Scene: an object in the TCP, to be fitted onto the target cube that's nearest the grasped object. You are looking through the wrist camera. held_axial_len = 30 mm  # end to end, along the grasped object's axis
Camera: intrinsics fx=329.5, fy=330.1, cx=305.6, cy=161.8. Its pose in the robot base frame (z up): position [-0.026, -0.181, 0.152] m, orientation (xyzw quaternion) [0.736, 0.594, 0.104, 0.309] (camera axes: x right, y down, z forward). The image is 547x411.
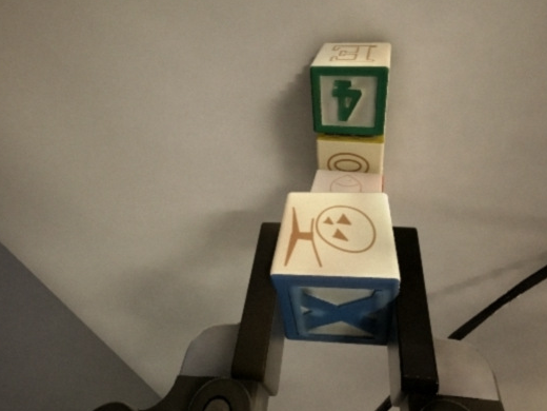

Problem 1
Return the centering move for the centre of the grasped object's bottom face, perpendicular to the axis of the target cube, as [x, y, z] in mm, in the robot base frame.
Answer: [4.2, -2.6, 0.0]
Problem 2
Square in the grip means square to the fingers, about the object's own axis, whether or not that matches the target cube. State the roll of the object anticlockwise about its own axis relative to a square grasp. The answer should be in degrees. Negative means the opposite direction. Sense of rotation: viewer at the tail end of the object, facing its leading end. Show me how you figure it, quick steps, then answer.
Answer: Across its leading end, its midline runs from x=292, y=224 to x=385, y=226
Square in the fingers, that would run from x=292, y=223 to x=385, y=227
So it's rolled about 2° anticlockwise
So: 2
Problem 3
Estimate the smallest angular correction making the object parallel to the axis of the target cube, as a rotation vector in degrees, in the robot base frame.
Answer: [6, -1, 0]
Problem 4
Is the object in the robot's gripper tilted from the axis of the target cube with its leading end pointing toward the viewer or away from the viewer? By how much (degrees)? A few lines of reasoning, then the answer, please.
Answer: If it were straight, the object would be seen about 47° from end-on
It's seen about 46° from end-on
Its tail end leans 47 - 46 = 1° toward the viewer, so its leading end points away from the viewer
So: 1° away
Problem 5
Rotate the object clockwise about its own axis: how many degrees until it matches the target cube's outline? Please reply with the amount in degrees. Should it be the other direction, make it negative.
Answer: 1
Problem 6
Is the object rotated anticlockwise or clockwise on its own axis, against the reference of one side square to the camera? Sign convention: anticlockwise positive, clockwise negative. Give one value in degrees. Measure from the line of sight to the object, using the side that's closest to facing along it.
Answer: 4
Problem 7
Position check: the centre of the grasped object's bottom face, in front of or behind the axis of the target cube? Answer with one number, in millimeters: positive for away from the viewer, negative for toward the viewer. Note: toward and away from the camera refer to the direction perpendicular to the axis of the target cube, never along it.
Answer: -4.8
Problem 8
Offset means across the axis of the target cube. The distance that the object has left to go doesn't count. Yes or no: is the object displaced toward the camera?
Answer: Yes
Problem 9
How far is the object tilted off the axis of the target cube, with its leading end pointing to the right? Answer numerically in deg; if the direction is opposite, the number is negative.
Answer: -6
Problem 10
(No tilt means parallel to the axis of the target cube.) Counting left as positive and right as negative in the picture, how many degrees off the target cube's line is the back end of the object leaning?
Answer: -6°
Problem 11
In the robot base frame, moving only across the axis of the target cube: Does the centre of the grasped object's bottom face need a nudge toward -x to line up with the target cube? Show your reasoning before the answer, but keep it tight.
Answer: Move to the right ≈ -1.0 mm, along [0.35, 0.94, 0.00]
Move away from the viewer ≈ 4.8 mm, along [0.94, -0.35, 0.00]
x: -1.0 × 0.35 + 4.8 × 0.94 = 4.2 mm
So: no
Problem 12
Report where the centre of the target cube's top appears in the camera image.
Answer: x=349, y=156
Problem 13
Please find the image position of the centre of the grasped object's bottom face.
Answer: x=338, y=225
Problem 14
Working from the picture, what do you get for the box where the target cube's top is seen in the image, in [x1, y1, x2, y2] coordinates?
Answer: [315, 139, 384, 172]
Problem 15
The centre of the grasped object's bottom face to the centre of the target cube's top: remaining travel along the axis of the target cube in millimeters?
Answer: 46.6 mm
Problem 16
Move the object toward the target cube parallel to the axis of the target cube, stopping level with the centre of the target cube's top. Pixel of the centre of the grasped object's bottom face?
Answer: x=352, y=147
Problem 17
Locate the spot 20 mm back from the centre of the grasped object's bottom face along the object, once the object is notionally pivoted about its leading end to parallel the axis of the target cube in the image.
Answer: x=328, y=278
